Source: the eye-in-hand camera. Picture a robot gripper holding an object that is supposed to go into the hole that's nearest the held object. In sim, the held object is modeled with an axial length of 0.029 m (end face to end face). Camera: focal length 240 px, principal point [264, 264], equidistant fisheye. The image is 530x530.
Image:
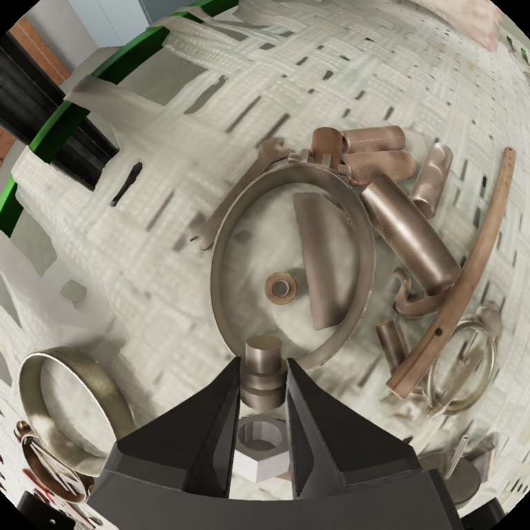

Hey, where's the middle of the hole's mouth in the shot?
[259, 435]

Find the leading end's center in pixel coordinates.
[262, 396]

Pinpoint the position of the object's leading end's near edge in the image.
[261, 410]

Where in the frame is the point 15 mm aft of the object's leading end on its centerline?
[264, 370]

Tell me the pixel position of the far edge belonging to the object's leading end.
[263, 383]

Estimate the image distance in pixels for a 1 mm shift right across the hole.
1.8

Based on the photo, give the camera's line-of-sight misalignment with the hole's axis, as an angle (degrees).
43.1

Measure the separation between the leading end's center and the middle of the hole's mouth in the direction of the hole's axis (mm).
33

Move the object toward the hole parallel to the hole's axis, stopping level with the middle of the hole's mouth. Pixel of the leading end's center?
[259, 440]

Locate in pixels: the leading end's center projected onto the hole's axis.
[263, 391]

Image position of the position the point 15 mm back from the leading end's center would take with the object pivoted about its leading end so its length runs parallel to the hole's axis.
[264, 370]

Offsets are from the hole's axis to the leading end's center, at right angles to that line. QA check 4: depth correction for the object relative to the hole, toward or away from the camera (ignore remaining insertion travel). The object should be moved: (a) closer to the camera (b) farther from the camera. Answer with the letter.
b

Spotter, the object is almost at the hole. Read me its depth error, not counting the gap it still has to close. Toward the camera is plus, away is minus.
+4 mm

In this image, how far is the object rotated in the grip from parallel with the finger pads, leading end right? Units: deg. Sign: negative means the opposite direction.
-0.7

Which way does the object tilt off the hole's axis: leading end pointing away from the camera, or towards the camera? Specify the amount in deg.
0.4° towards

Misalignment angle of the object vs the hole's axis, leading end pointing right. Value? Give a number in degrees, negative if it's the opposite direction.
+1.2

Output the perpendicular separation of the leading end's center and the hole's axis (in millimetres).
4
